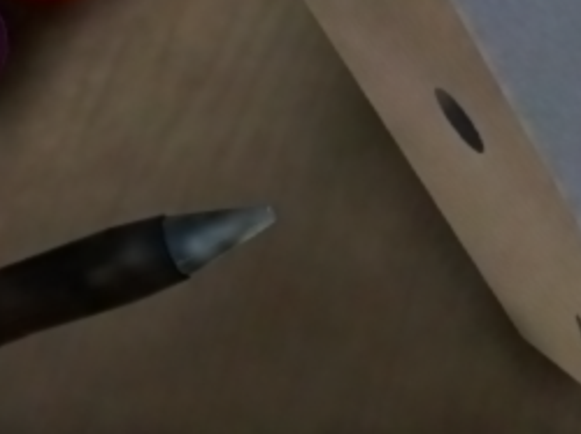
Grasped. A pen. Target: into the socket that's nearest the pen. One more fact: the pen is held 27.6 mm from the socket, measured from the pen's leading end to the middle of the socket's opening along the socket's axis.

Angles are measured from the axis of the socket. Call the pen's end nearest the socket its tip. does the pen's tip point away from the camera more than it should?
no
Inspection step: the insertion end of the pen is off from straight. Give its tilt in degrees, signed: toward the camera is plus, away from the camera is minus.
14.0°
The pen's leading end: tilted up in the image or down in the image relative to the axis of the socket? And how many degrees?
15.5° down
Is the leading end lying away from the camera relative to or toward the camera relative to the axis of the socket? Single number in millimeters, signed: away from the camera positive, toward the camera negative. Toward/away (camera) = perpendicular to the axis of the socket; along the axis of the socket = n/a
0.8
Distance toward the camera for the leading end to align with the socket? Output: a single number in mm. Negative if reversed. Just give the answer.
0.8
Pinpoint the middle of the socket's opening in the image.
(459, 120)
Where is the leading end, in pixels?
(272, 212)
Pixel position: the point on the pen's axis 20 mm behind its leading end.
(125, 265)
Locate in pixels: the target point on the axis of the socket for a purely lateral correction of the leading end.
(292, 238)
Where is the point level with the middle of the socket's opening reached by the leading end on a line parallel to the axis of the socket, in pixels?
(440, 96)
